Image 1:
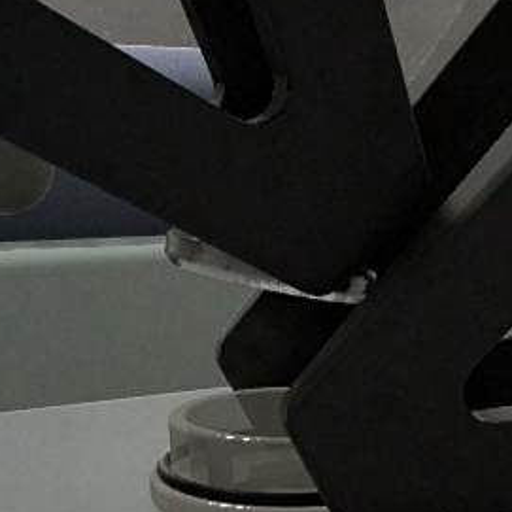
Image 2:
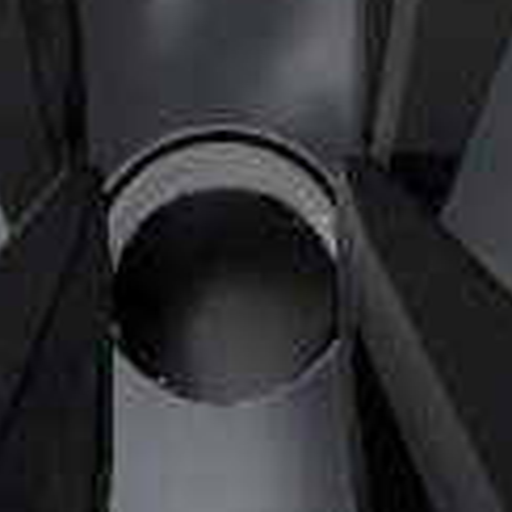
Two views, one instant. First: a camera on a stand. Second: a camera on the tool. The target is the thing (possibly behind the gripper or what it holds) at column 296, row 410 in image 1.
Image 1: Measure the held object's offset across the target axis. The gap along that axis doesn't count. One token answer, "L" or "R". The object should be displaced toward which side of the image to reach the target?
R
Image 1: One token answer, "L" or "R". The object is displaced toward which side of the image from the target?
L
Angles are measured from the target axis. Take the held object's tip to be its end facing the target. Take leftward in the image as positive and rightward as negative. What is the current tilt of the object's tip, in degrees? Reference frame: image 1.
11°
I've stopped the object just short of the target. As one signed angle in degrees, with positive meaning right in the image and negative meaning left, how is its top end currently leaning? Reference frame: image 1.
11°
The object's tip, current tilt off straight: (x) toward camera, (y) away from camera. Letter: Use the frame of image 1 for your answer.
x
